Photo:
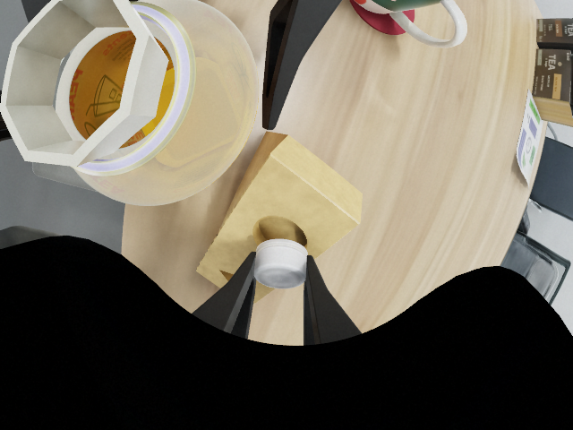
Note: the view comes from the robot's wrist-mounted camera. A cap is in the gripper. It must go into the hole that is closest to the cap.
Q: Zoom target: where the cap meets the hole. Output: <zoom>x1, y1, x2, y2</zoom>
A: <zoom>230, 180, 360, 310</zoom>
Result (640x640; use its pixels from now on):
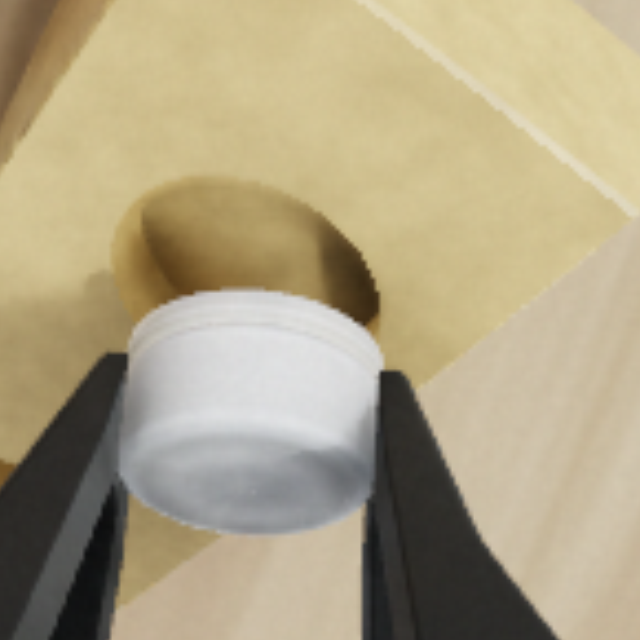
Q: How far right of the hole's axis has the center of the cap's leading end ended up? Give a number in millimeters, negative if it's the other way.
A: +4.9
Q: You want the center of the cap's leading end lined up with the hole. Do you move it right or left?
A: left
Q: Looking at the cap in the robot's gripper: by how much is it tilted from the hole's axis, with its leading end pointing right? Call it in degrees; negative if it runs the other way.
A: -16
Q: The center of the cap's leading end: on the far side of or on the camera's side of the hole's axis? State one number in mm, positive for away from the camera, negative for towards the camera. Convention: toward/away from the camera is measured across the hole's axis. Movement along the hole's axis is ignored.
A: +2.8
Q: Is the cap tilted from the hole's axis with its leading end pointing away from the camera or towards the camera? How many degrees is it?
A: 8° towards
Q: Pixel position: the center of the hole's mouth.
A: (242, 292)
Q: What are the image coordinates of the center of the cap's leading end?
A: (254, 364)
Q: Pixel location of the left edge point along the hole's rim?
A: (114, 232)
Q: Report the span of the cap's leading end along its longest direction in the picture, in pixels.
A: 256
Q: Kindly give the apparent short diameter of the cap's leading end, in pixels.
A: 137
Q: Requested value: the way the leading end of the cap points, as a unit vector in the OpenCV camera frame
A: [0.06, -0.75, 0.66]
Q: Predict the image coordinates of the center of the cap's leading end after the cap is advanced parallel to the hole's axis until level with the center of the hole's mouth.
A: (272, 324)
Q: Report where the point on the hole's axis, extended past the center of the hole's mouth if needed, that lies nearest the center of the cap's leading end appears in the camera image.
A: (223, 332)
